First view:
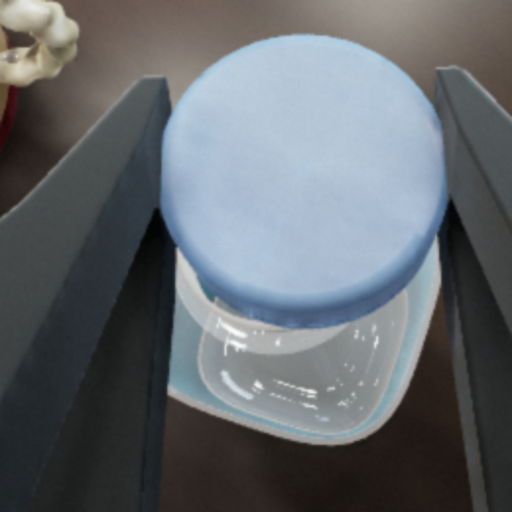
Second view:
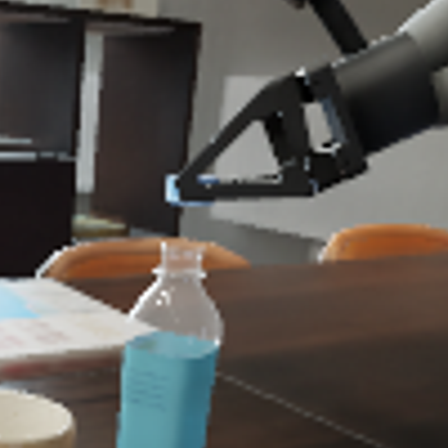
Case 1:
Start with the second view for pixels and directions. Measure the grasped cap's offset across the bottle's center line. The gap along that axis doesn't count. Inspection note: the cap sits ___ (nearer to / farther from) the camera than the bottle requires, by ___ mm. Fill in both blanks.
Farther from, 6.4 mm
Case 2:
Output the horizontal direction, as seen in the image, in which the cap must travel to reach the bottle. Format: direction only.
left
